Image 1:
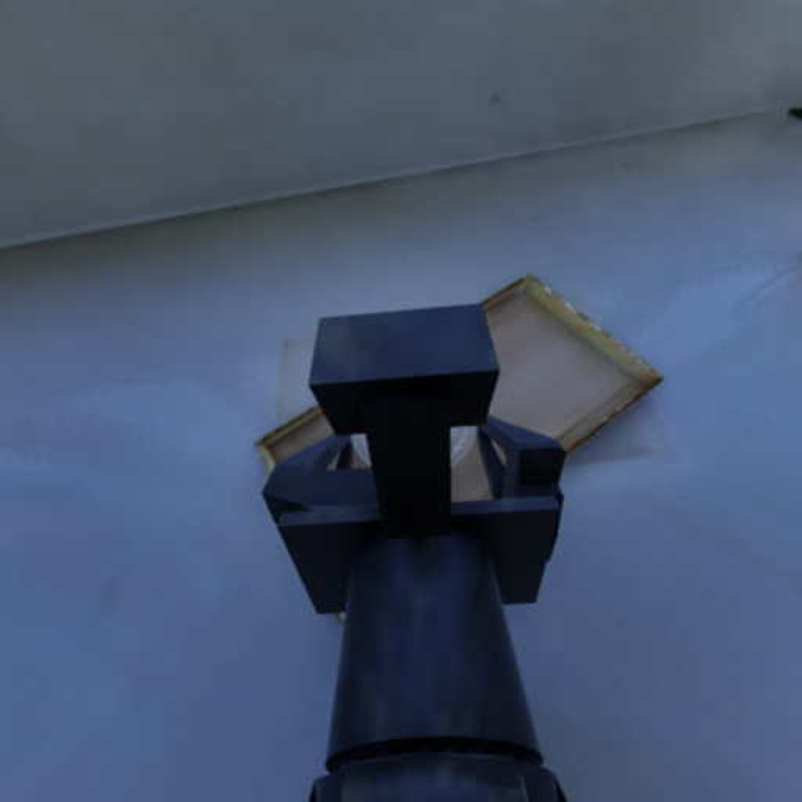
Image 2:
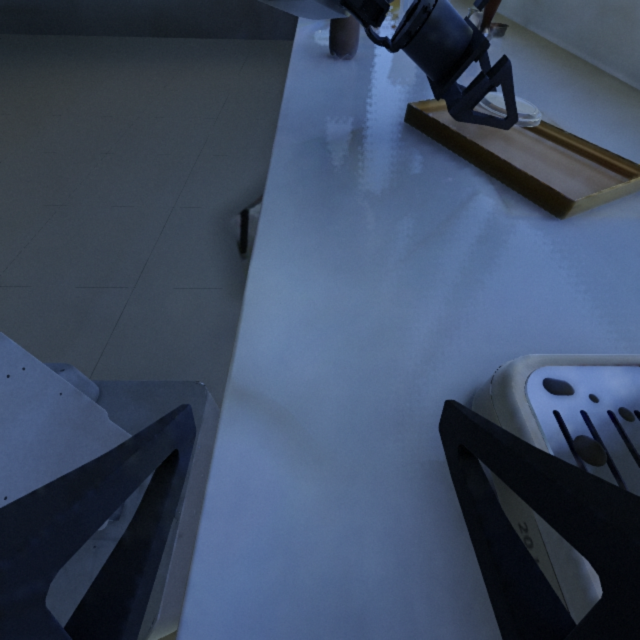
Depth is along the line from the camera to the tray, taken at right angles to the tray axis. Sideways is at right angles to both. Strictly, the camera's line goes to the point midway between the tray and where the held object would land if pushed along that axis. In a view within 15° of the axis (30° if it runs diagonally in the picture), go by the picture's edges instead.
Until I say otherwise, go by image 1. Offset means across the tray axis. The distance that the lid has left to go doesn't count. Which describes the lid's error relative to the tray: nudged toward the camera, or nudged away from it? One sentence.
It's nudged toward the camera.

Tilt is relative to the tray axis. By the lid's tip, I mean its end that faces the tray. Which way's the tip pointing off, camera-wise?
Toward the camera.

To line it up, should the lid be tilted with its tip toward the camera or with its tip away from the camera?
Tilt it 6.4° with its tip away from the camera.

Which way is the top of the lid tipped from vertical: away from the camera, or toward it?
away

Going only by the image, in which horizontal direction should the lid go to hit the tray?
Rightward

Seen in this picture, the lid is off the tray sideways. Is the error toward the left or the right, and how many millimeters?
Toward the left, 32.5 mm
